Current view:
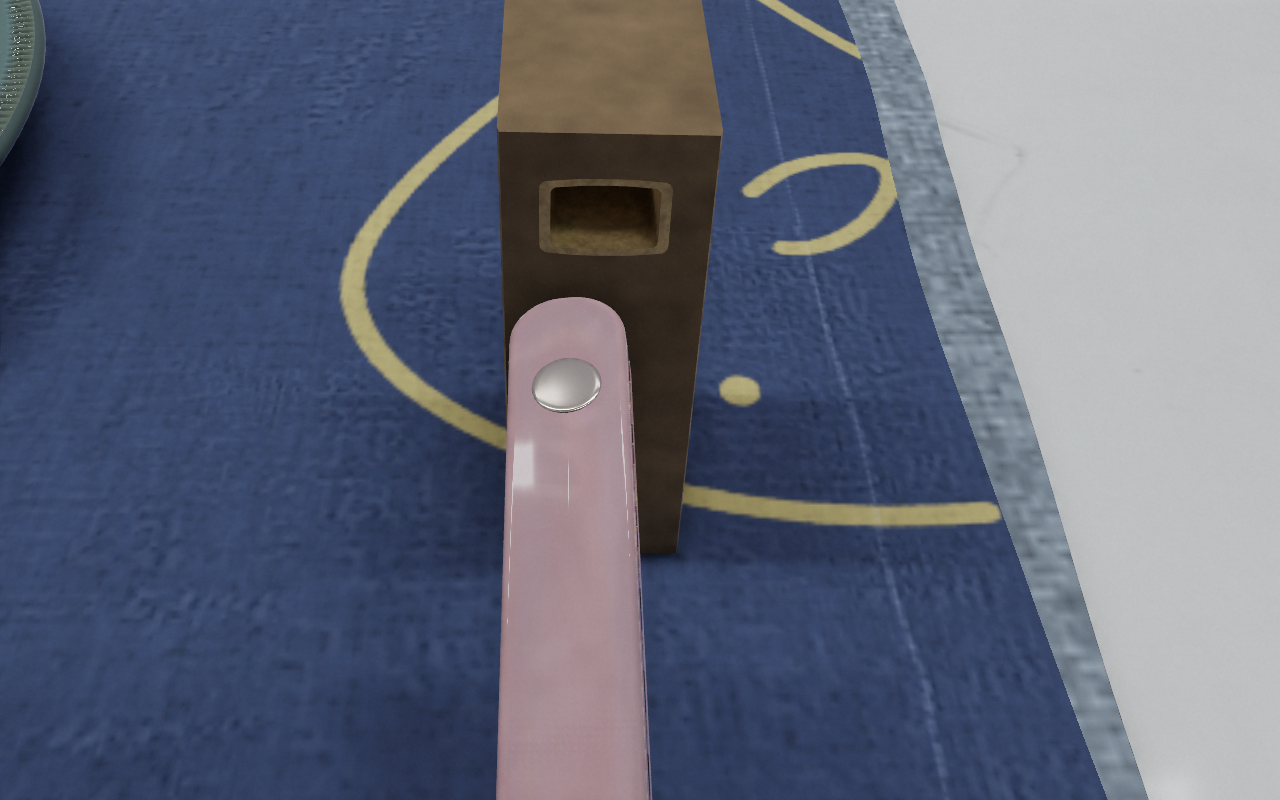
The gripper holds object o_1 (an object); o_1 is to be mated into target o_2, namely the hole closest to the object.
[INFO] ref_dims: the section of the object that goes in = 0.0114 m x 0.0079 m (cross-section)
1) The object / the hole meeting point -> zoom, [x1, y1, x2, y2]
[140, 10, 800, 670]
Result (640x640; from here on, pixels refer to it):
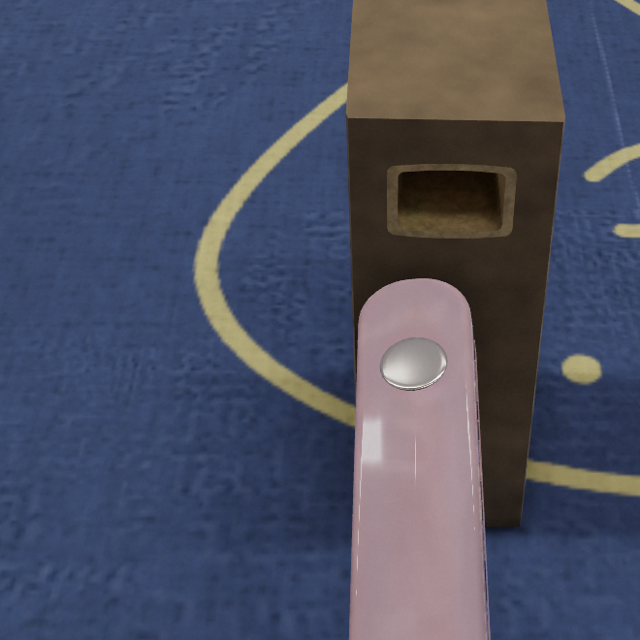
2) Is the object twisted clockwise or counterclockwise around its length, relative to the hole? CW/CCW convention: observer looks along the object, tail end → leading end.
Counterclockwise
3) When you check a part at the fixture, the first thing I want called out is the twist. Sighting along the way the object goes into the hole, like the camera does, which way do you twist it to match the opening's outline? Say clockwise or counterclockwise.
clockwise
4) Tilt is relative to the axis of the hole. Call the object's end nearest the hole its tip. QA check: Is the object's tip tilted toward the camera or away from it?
The tip is tilted 8° toward the camera.
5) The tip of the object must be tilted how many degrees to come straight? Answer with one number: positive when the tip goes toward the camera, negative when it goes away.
-8°
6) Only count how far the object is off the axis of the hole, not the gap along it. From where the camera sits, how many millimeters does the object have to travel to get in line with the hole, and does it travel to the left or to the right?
4 mm, to the right
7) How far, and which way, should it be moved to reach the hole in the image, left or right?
4 mm right
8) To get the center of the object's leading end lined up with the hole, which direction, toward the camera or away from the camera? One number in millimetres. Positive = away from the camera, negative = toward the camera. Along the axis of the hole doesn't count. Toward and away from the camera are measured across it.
1
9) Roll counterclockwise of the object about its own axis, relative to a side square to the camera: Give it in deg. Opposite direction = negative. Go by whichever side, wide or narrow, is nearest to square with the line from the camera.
7
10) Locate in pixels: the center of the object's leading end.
(417, 299)
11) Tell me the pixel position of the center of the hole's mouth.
(450, 202)
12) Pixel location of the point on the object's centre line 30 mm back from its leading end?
(420, 551)
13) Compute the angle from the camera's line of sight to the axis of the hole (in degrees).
36 degrees
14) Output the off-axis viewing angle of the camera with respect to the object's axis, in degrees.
49 degrees
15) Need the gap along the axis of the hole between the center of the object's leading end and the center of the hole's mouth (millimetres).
18 mm
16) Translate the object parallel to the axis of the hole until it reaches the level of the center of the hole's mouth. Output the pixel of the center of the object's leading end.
(416, 198)
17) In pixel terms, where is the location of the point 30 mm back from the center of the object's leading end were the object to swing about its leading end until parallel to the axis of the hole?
(419, 524)
